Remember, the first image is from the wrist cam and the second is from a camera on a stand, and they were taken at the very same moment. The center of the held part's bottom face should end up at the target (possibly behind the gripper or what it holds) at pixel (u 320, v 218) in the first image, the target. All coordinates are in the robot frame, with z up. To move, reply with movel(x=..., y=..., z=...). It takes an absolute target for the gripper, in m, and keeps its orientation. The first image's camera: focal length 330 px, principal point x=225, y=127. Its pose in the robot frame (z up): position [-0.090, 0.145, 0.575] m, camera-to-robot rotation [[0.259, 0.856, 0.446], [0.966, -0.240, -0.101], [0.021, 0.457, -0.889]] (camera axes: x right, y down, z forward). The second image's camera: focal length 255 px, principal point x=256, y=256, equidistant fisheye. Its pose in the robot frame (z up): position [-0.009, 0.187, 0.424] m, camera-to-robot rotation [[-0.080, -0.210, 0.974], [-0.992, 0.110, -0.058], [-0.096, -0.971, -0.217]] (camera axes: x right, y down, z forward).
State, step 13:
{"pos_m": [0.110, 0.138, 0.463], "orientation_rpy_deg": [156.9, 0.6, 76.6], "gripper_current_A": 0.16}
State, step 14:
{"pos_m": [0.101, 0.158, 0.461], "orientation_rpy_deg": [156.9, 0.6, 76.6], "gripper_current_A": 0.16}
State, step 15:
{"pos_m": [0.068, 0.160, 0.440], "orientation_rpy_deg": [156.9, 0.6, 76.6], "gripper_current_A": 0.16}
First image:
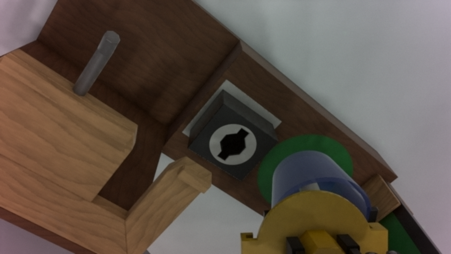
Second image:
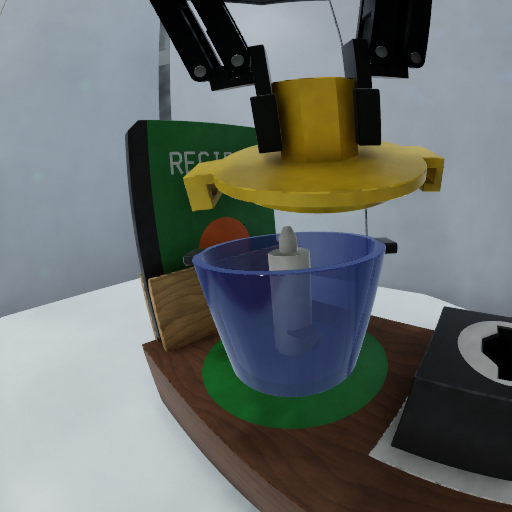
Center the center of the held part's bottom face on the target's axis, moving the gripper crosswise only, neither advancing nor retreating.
movel(x=0.071, y=0.172, z=0.440)
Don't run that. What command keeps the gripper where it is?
movel(x=0.068, y=0.160, z=0.440)
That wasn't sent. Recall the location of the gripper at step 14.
[0.101, 0.158, 0.461]
